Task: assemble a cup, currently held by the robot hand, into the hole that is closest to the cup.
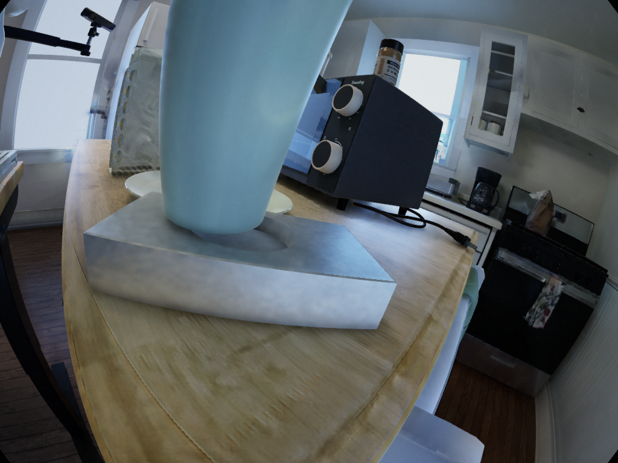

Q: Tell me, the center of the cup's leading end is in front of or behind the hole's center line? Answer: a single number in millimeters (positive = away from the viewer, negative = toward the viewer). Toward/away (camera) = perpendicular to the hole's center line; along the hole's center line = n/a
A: 6

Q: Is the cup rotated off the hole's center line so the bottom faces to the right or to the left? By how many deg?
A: 1° right

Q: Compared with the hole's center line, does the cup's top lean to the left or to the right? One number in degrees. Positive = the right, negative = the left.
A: -1

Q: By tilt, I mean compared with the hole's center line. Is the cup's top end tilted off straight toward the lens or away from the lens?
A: Toward the lens, 6 degrees.

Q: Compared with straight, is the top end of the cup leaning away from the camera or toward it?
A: Toward
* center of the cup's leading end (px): (213, 210)
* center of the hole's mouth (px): (242, 226)
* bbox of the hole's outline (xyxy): [187, 209, 296, 251]
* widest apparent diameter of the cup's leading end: 100 px
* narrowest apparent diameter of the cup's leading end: 41 px
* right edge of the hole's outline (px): (295, 234)
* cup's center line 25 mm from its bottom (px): (219, 165)
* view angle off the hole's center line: 71°
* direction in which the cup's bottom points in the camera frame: [-0.24, 0.88, 0.40]
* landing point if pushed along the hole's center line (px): (212, 218)
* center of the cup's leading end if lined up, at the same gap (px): (243, 218)
